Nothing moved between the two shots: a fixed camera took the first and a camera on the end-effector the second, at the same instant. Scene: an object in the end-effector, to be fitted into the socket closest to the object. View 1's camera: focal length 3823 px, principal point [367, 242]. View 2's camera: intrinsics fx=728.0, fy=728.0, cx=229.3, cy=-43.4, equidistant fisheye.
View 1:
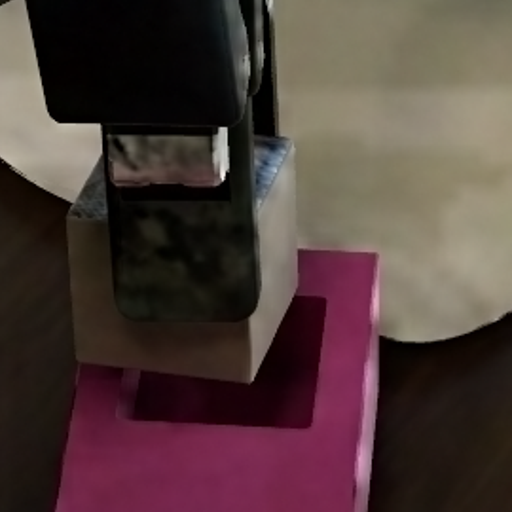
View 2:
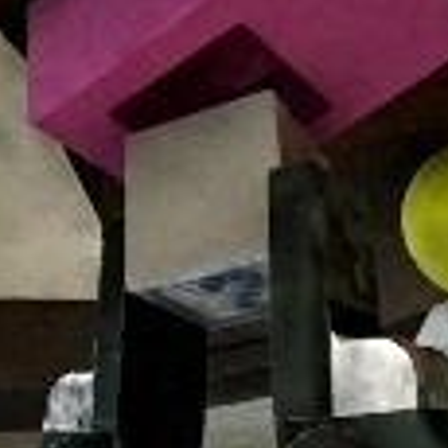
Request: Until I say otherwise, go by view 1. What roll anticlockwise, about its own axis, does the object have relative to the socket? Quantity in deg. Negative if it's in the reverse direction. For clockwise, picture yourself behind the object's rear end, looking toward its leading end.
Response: -10.0

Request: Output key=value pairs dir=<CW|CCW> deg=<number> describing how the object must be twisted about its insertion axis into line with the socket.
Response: dir=CCW deg=10.0

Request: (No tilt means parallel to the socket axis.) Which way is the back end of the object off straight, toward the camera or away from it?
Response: Away from the camera, by 9.9°.

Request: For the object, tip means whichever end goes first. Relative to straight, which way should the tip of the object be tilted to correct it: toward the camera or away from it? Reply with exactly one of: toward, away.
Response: away

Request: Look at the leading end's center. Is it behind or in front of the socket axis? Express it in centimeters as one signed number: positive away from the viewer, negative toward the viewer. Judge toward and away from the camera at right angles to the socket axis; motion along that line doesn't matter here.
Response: +0.4

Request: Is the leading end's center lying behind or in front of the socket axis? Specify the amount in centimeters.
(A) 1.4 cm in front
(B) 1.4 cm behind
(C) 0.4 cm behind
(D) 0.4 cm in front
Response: C

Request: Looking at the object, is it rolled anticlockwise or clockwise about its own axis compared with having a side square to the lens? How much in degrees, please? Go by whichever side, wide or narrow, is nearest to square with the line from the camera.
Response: Clockwise, 18.8 degrees

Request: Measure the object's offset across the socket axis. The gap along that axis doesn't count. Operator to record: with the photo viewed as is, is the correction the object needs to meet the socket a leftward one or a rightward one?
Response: Rightward

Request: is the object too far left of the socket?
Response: yes
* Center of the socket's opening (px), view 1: [222, 357]
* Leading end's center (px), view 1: [188, 325]
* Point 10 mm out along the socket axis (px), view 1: [221, 312]
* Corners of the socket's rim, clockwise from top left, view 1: [136, 287], [327, 297], [312, 429], [115, 419]
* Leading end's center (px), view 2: [231, 148]
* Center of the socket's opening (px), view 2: [225, 111]
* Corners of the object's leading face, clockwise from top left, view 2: [123, 134], [270, 84], [329, 159], [200, 199]
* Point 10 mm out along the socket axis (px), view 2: [237, 155]
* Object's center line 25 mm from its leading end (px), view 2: [246, 279]
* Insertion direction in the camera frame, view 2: [-0.20, -0.57, 0.79]
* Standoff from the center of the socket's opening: 0.3 cm
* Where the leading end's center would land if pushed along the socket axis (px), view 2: [228, 135]
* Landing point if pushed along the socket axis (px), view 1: [189, 339]
